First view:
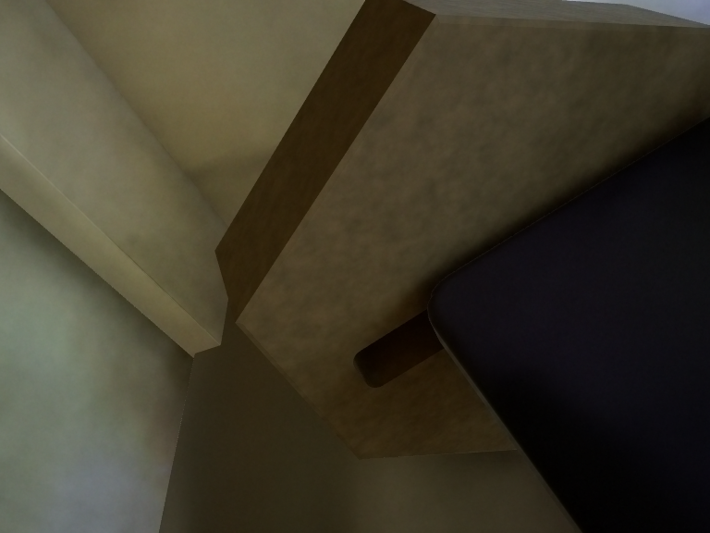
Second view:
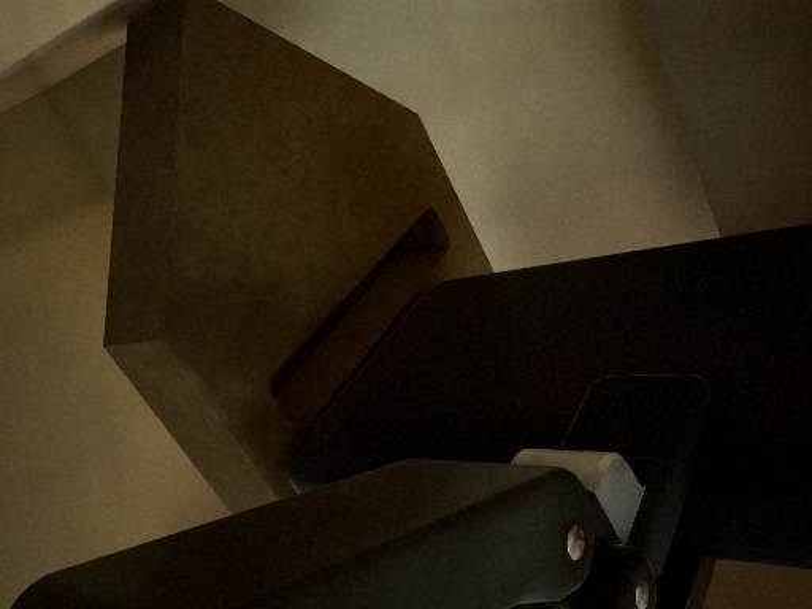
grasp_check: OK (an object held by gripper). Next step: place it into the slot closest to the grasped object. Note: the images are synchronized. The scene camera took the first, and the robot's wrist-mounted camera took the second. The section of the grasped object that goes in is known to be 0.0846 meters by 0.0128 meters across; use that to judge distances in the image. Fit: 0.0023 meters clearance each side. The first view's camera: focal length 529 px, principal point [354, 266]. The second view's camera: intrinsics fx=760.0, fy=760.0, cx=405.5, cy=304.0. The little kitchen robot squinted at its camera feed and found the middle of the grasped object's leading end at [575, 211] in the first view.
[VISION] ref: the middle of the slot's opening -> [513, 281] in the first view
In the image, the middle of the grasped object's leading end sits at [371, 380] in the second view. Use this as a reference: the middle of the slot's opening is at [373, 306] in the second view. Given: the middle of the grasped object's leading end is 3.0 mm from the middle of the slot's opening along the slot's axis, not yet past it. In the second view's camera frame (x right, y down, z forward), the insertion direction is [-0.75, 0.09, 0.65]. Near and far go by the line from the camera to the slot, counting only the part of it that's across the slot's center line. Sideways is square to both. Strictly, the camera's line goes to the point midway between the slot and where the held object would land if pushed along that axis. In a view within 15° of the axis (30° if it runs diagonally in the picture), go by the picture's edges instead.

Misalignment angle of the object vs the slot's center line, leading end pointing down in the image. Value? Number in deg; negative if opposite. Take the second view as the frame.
1
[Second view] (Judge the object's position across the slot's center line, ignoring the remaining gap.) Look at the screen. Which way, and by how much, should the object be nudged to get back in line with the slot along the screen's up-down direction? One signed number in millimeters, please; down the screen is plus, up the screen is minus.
-21 mm
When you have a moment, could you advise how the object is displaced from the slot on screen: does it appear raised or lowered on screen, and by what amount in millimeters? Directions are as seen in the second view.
Lowered, 21 mm
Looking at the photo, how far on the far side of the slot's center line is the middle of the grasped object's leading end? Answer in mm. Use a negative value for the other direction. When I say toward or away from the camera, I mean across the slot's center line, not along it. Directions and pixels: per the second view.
-6
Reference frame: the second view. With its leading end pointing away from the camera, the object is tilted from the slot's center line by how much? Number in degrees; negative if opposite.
1
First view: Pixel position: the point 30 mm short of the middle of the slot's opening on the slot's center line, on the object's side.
[597, 365]
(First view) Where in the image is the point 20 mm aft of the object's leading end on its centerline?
[641, 260]
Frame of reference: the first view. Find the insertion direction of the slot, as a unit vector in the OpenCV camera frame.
[-0.35, -0.56, 0.75]
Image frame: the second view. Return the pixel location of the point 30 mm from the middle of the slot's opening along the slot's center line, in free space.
[454, 296]
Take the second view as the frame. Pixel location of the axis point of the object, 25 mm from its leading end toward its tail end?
[439, 377]
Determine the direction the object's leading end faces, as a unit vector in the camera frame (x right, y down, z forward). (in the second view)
[-0.74, 0.10, 0.66]
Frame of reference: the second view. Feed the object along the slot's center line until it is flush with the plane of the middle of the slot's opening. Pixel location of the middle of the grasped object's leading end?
[363, 380]
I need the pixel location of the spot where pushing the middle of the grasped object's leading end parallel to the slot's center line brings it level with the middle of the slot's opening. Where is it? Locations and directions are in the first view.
[566, 205]
